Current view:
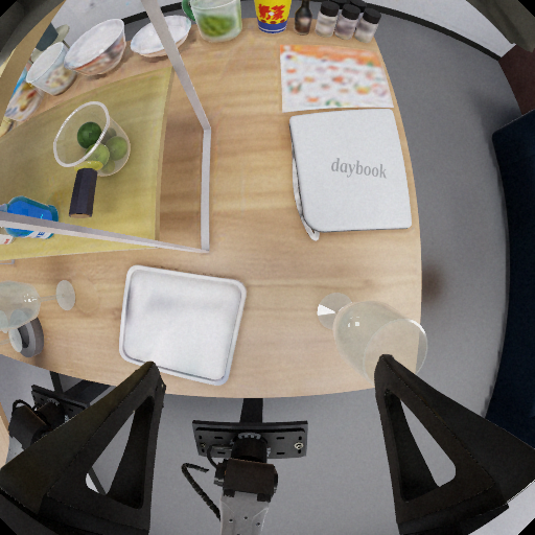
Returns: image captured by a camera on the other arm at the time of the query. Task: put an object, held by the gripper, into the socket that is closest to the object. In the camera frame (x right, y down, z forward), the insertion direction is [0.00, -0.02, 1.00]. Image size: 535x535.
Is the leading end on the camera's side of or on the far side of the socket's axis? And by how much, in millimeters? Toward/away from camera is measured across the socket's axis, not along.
Can't tell exactly from this view: somewhere between 17.0 mm to the camera's side and 5.0 mm to the far side. A closer look or another angle would help.
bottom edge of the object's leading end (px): x=19, y=352
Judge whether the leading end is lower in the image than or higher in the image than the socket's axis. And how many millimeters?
Hard to tell from this view: probably between 0.0 mm and 10.0 mm lower. I'd look again from closer, or from another side.
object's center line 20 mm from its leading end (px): x=8, y=340
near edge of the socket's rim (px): x=28, y=331
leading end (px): x=15, y=338
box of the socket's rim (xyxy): [14, 319, 29, 348]
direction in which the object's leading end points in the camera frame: [0.02, -0.02, 1.00]
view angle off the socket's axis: 58 degrees
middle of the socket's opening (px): x=21, y=333
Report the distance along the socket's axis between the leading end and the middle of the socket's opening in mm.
Hard to tell at this size: roughly 0 to 43 mm. A closer look would settle it.
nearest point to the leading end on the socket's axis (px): x=13, y=336
